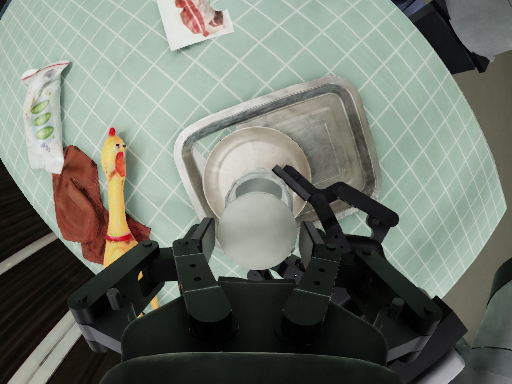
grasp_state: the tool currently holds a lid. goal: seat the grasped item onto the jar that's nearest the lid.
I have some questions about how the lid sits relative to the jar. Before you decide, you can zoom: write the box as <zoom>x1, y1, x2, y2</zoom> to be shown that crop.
<zoom>150, 130, 330, 310</zoom>
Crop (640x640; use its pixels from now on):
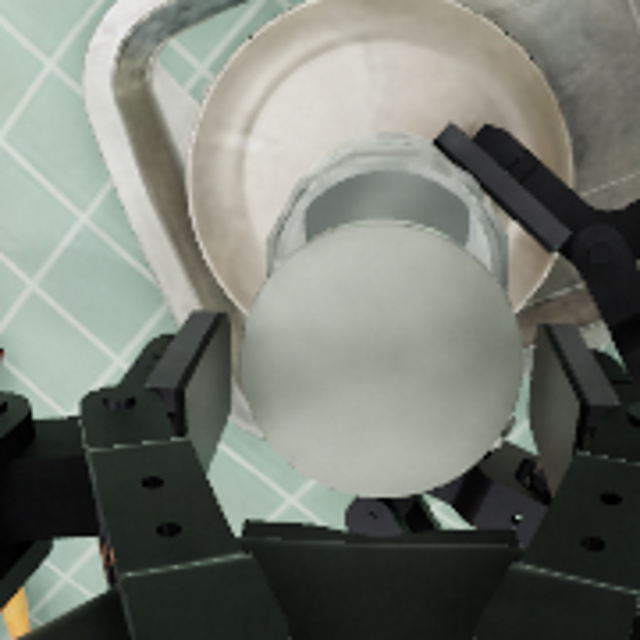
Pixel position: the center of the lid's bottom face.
(390, 358)
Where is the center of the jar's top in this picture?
(387, 273)
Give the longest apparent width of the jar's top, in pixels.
225 px
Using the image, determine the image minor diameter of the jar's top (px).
214 px
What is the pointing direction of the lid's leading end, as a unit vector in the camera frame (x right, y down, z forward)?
[0.01, -0.05, 1.00]
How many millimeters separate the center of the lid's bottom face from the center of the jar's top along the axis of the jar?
7.4 mm
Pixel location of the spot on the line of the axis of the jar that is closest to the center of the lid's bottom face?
(388, 284)
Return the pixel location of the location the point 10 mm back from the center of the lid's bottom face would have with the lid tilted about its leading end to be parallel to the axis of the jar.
(391, 379)
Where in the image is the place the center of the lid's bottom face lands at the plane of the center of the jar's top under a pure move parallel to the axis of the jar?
(389, 344)
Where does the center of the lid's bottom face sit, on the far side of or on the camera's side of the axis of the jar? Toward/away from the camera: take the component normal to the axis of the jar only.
Far side
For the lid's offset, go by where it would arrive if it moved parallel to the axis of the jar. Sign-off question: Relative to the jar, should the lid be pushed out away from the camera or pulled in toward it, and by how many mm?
In toward the camera, 15.4 mm
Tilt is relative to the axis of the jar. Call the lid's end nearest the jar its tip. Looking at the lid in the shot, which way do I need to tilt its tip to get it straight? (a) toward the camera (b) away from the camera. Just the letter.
a
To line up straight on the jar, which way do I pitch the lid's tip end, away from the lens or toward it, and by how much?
Toward the lens, 11°
